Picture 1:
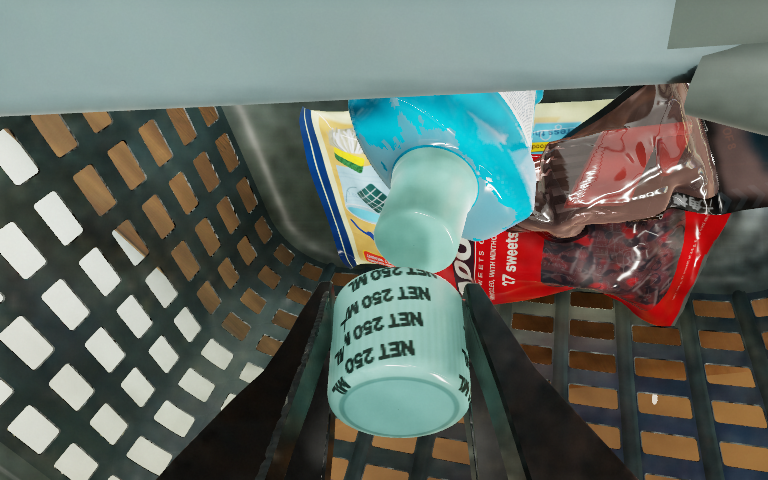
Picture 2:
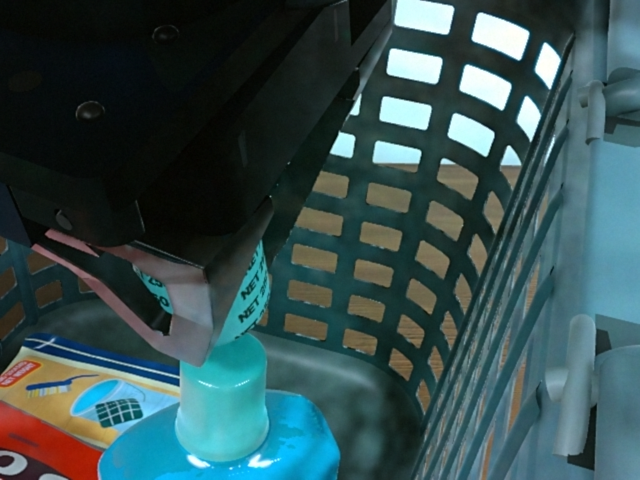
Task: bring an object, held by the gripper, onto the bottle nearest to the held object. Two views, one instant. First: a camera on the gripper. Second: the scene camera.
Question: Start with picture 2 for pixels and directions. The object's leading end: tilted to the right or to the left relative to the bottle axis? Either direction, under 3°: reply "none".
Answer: right
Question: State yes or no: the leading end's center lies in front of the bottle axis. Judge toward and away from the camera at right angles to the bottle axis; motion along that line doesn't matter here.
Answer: no
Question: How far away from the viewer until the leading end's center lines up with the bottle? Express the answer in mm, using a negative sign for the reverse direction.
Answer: -2.3
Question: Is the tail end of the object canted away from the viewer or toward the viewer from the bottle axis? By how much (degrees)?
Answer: toward, 12°
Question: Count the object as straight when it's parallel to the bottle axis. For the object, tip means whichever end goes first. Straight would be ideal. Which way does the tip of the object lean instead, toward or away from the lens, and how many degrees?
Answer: Away from the lens, 12°
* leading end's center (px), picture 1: [398, 307]
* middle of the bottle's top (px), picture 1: [413, 245]
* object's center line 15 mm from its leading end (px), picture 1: [398, 357]
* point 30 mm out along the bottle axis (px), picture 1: [385, 329]
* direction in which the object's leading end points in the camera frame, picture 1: [0.02, -0.68, 0.73]
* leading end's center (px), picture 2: [208, 298]
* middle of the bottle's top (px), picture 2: [223, 354]
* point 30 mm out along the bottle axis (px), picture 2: [225, 271]
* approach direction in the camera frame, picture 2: [-0.09, 0.80, 0.59]
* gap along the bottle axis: 18.9 mm
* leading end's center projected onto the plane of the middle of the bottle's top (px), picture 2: [208, 349]
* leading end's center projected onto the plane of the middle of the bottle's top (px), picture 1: [414, 258]
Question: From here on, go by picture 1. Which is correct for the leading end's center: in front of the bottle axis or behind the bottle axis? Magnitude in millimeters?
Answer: behind, 4.7 mm
